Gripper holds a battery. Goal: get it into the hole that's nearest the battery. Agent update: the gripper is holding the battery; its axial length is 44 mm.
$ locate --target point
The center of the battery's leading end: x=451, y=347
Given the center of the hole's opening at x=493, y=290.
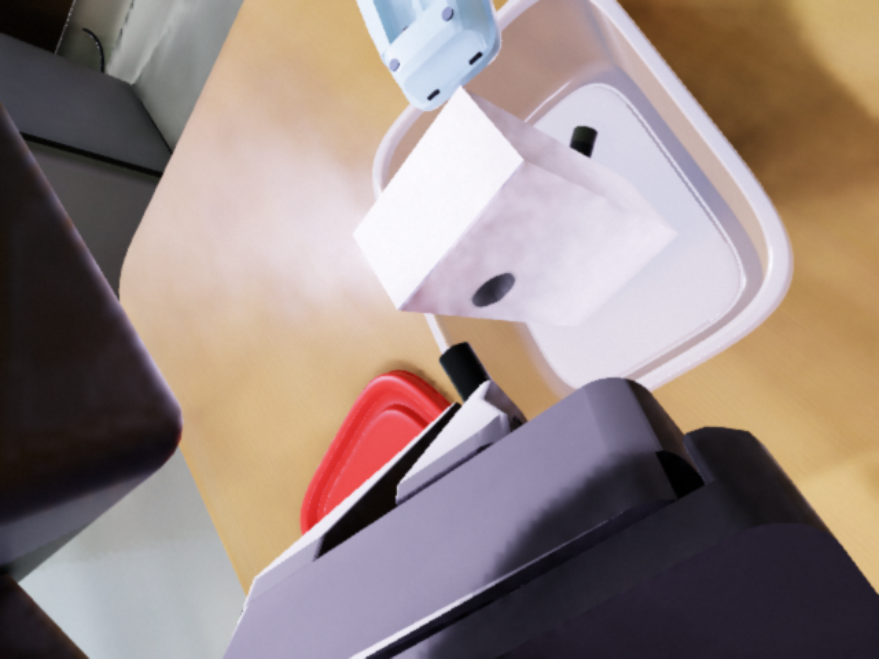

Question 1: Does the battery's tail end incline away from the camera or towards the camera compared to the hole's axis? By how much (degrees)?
away, 7.7 deg
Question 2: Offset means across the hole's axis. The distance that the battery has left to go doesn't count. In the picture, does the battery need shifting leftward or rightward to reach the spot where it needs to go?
It needs shifting rightward.
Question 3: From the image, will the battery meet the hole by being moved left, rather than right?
No
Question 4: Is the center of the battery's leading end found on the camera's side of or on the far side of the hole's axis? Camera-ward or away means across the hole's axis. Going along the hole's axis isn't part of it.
camera's side
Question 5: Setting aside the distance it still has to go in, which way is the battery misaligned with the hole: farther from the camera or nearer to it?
Nearer
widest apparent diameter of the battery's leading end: 34 px
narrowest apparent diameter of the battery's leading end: 10 px
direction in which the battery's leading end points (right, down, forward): [-0.50, -0.80, 0.32]
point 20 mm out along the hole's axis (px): x=529, y=341
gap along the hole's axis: 11.3 mm
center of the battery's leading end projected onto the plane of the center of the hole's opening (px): x=432, y=318
